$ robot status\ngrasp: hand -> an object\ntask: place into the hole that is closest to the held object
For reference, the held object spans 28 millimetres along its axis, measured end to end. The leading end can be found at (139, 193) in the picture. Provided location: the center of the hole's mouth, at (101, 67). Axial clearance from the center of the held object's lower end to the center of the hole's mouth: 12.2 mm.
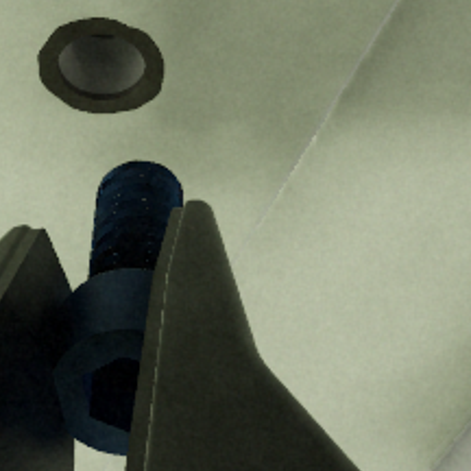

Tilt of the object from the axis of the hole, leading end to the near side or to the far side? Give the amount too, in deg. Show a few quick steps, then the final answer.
If it were straight, the object would be seen about 46° from end-on
It's seen about 34° from end-on
Its tail end leans 46 - 34 = 12° to the near side, so its leading end points to the far side
So: Far side, 12°

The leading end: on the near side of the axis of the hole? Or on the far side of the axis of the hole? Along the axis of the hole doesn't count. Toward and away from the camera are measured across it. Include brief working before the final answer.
Leading end at (139, 193), hole at (101, 67)
Gap along the axis ≈ 12.2 mm
Pushed straight in, it lands at (144, 107)
Its miss has a component of 36.6 px to the far side
Scale that way ≈ 7.37 px/mm
Offset = 36.6 / 7.37 = 5.0 mm
So: Far side
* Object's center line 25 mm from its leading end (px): (129, 368)
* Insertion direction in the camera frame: [0.01, -0.57, 0.82]
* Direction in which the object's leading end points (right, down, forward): [0.01, -0.38, 0.92]
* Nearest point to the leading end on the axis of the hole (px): (94, 153)
